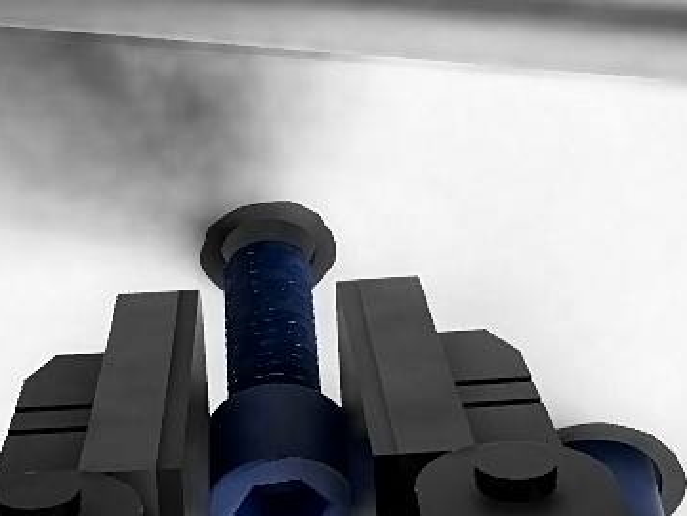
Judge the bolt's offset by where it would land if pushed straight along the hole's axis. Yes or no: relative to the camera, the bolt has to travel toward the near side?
Yes
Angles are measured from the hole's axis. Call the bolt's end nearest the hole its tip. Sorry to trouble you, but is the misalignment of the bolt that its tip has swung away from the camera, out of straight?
Yes
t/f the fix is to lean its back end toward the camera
false
